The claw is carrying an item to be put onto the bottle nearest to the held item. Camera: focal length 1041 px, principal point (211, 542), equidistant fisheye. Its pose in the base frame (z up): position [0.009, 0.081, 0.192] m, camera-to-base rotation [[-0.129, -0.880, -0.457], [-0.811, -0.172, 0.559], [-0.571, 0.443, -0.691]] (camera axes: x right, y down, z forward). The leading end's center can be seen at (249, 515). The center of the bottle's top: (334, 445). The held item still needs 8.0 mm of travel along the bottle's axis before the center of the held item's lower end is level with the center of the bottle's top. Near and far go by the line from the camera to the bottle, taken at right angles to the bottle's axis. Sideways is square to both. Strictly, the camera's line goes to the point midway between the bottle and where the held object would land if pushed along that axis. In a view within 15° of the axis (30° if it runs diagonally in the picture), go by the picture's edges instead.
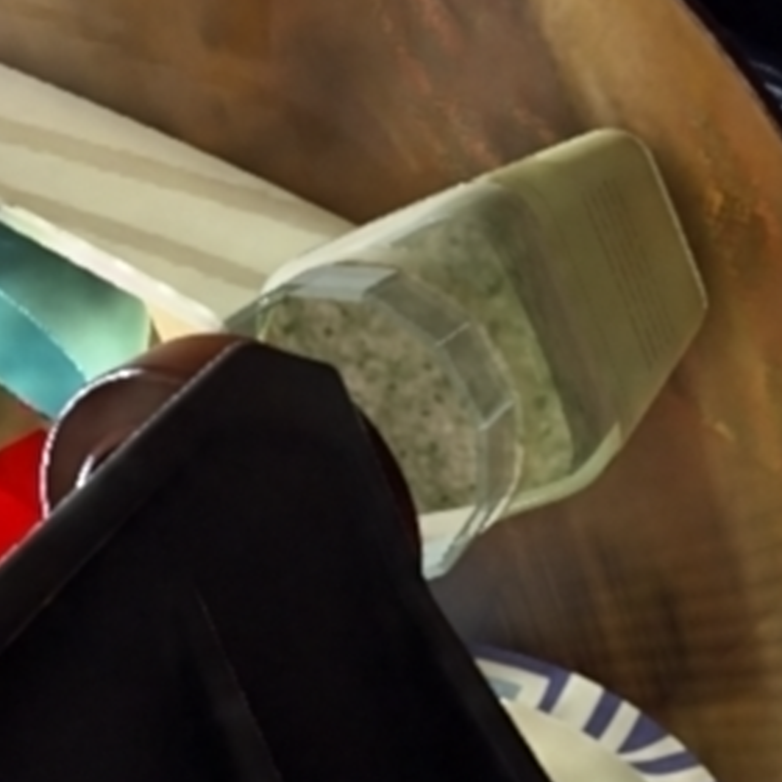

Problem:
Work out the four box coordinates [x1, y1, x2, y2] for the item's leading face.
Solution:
[102, 331, 424, 678]
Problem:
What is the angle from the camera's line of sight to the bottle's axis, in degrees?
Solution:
38°
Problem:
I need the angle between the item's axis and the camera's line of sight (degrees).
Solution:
45°
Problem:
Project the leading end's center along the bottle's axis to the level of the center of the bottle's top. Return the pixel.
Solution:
(285, 487)
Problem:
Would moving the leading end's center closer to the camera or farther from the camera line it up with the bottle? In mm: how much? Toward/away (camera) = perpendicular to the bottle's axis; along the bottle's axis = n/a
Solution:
closer, 9.9 mm
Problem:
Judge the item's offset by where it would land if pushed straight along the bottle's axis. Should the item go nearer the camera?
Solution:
Yes
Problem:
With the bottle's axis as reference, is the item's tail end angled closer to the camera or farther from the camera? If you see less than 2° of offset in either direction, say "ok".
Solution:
ok
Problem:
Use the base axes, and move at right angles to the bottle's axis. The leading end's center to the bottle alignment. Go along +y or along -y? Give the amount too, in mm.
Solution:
-y, 7.4 mm
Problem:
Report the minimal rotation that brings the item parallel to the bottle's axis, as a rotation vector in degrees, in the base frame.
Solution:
[1, 0, 0]
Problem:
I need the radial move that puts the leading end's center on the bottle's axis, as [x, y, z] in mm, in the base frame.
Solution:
[6.6, -7.4, 0.0]
